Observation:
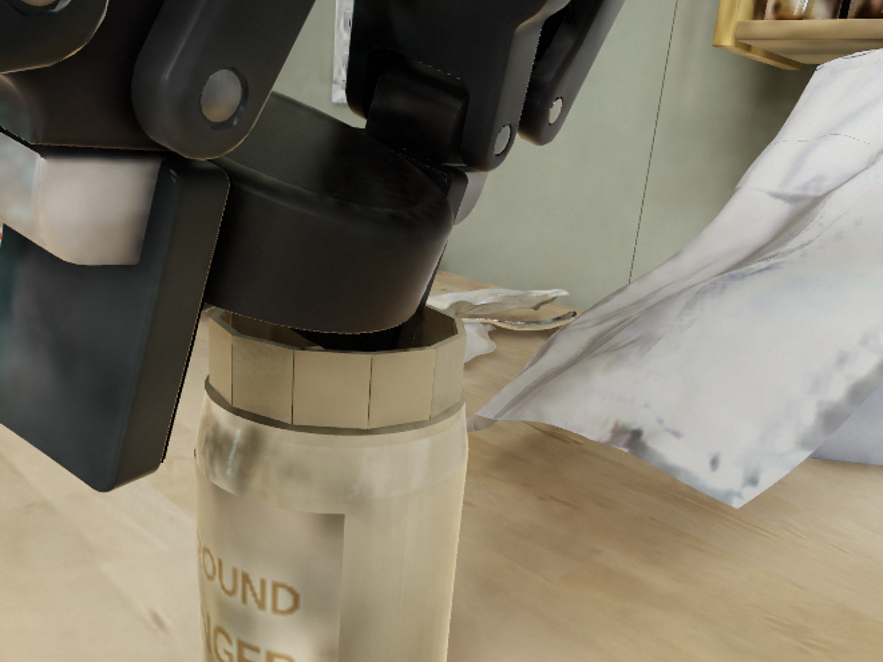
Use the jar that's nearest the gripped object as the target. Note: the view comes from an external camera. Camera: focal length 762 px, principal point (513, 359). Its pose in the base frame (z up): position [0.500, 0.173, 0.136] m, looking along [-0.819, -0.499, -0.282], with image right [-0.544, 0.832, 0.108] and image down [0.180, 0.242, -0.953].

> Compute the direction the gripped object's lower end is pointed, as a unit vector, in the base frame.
[0.07, -0.34, -0.94]

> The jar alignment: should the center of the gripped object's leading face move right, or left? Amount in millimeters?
14 mm right

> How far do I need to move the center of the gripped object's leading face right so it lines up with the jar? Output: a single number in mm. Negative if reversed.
+14

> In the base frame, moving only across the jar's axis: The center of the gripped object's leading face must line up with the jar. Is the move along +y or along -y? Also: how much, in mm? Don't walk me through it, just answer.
5 mm -y

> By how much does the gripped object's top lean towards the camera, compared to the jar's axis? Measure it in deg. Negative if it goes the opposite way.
+12

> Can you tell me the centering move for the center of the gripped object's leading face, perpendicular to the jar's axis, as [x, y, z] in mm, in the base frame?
[-23.1, -5.0, 0.0]

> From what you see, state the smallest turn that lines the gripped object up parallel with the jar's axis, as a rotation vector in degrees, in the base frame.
[20, 4, 0]

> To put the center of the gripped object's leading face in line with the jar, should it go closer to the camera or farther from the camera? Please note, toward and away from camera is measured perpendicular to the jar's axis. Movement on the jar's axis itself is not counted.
farther

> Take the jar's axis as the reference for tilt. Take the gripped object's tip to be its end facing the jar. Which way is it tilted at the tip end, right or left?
left

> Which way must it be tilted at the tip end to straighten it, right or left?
right

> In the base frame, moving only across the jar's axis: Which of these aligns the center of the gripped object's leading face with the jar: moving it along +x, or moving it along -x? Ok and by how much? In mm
23 mm -x

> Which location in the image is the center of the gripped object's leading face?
(253, 239)

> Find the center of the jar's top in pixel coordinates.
(343, 318)

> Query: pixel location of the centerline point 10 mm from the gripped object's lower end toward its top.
(275, 172)

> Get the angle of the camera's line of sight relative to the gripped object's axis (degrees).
69

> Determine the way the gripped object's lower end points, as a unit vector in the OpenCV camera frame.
[-0.42, 0.83, 0.37]

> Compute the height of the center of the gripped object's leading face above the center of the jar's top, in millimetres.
16

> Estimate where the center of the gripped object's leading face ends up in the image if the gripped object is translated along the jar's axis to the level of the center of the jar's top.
(252, 347)

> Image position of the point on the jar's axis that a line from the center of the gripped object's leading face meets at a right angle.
(348, 227)

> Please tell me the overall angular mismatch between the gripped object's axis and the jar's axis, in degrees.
20
